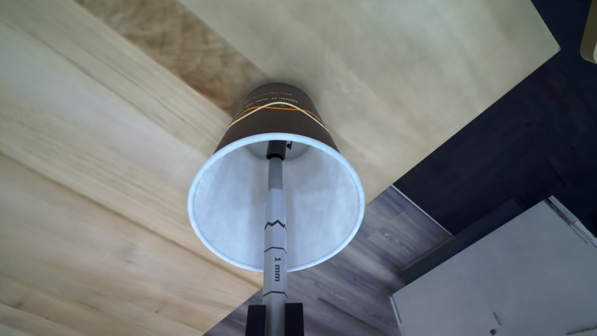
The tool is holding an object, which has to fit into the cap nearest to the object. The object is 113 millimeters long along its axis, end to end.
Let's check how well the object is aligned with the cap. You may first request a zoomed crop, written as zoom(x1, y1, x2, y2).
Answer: zoom(210, 140, 310, 240)
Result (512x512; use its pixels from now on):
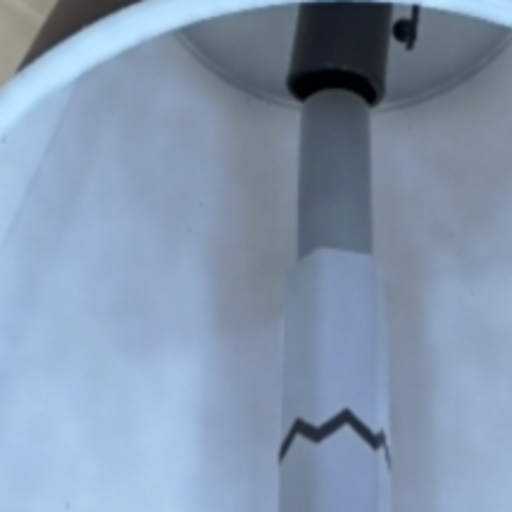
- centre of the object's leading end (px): (335, 115)
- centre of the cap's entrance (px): (335, 91)
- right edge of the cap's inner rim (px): (377, 96)
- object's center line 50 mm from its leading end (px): (334, 453)
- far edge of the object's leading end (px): (333, 142)
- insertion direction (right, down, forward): [0.08, -0.90, 0.43]
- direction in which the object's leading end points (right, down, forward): [-0.05, -0.70, 0.71]
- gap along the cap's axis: 3 mm
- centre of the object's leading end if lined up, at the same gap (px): (332, 113)
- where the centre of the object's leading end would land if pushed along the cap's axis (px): (338, 93)
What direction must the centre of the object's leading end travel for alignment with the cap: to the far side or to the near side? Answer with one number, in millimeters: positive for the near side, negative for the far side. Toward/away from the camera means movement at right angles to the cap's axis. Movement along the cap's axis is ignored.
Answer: 1
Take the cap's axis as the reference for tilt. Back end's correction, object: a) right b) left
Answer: b
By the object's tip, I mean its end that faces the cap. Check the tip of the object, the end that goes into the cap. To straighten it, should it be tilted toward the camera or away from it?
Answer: Toward the camera
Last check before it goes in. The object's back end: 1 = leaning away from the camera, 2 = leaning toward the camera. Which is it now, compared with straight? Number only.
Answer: 2
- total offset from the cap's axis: 1 mm
